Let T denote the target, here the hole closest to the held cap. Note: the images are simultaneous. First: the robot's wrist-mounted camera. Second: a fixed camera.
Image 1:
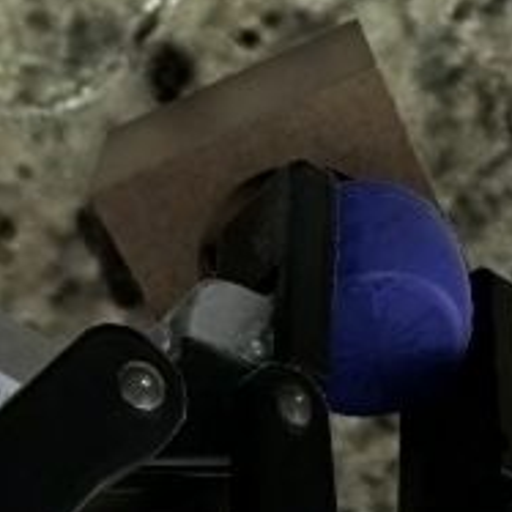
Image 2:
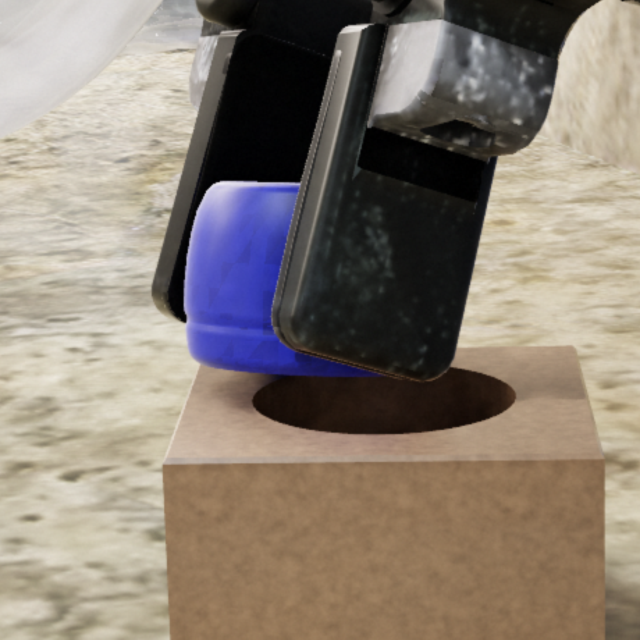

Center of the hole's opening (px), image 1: [298, 259]
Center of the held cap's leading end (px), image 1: [357, 255]
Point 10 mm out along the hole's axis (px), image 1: [301, 287]
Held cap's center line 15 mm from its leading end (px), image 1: [369, 313]
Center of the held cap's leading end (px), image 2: [309, 368]
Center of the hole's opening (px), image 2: [383, 397]
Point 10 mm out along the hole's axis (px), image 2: [381, 317]
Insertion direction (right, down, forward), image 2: [0.04, 0.97, 0.23]
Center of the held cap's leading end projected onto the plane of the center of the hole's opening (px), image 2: [310, 393]
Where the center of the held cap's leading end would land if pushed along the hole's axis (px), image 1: [355, 246]

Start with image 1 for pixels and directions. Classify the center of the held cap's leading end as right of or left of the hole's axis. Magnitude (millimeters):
9.4 mm right

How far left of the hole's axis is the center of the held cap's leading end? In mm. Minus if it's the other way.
-9.4

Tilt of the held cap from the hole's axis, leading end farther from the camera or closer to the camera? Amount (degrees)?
10 deg closer

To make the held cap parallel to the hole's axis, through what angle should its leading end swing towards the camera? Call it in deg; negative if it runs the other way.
-10

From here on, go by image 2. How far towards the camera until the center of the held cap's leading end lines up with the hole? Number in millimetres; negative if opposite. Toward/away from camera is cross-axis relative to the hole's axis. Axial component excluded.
2.6

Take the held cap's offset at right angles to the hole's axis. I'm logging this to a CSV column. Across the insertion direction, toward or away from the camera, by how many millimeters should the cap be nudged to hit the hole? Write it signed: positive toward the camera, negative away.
2.6
